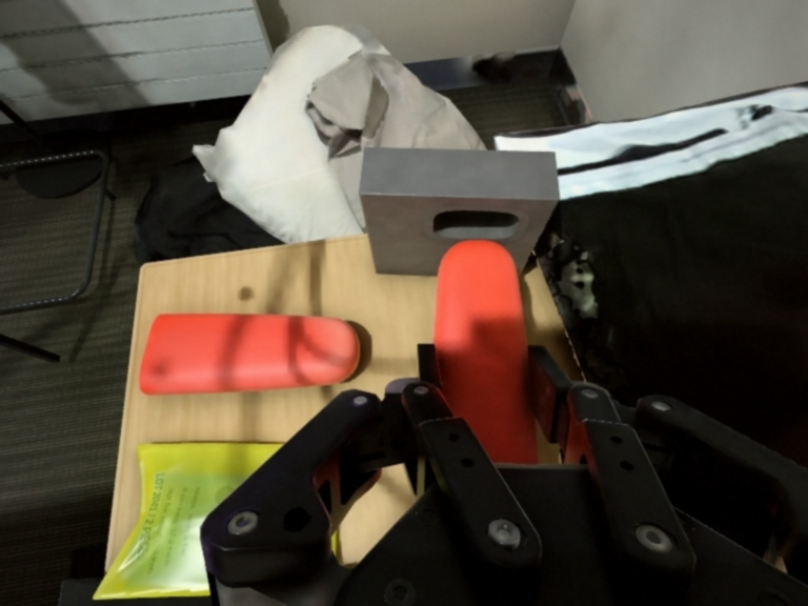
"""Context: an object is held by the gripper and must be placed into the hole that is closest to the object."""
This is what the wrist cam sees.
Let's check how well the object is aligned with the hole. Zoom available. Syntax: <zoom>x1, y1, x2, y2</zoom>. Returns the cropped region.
<zoom>300, 180, 660, 540</zoom>
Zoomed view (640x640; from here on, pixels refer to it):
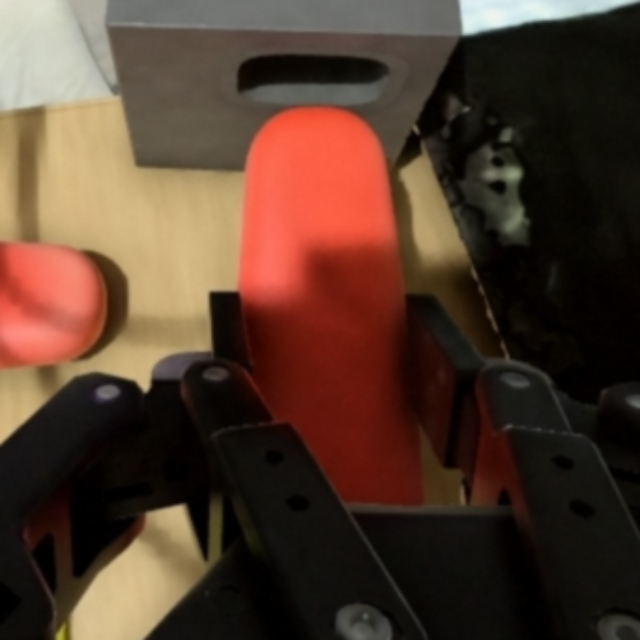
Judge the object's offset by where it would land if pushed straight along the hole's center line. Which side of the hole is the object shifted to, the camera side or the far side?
The far side, 1.7 mm.
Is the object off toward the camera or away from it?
away
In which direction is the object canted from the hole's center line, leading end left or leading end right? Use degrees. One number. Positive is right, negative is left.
-1
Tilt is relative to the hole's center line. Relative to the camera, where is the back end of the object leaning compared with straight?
Away from the camera
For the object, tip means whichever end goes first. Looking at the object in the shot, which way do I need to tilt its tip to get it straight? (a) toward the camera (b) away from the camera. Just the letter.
b
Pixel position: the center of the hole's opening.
(311, 81)
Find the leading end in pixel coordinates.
(312, 114)
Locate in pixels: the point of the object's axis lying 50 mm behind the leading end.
(318, 310)
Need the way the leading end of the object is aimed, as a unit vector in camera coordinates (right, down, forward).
[0.01, -0.97, 0.25]
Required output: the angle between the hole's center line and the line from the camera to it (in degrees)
56°
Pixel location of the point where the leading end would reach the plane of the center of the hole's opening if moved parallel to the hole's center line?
(312, 85)
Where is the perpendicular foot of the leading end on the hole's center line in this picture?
(311, 110)
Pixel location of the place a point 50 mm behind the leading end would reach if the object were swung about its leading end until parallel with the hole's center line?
(314, 303)
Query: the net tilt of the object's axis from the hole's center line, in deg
9°
